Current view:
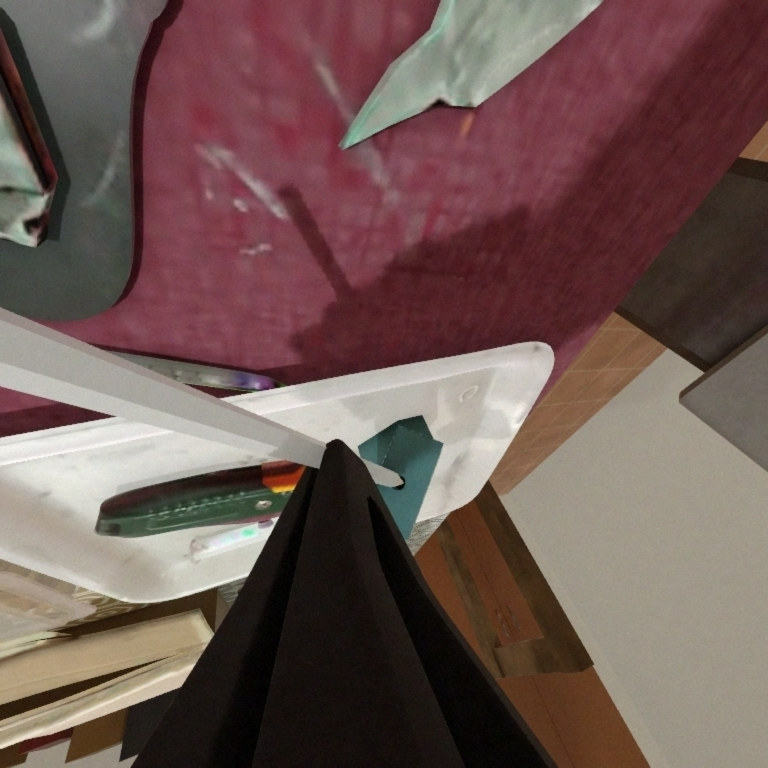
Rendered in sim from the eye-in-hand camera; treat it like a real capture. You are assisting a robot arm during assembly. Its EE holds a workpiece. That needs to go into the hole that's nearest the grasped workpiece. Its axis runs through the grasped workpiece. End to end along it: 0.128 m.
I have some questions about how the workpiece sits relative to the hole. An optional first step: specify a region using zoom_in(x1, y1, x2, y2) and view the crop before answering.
zoom_in(350, 420, 450, 520)
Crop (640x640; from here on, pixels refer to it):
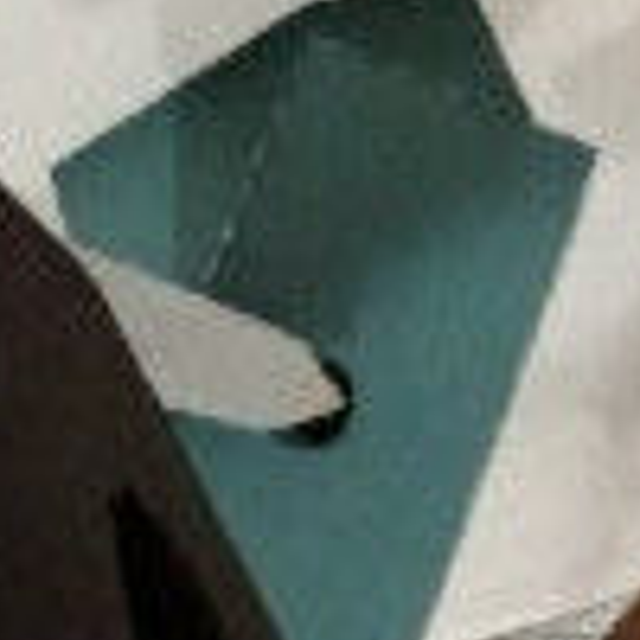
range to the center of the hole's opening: 14.2 cm

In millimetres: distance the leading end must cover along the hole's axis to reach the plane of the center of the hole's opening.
Can't tell exactly from nearly end-on: probably 0 to 8 mm. A side view would help.
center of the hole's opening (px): (305, 399)
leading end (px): (333, 400)

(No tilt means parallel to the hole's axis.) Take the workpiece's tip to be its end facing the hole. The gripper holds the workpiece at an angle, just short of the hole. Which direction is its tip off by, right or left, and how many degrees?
Right, 11 degrees

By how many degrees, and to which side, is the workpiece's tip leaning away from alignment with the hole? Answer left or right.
11 degrees, right
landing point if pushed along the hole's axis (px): (338, 402)
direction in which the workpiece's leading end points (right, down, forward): [0.33, 0.38, 0.86]

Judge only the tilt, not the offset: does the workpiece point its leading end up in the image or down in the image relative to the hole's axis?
down

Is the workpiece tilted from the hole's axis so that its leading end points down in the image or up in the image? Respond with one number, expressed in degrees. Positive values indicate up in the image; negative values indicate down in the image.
-4
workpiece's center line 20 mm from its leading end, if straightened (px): (303, 391)
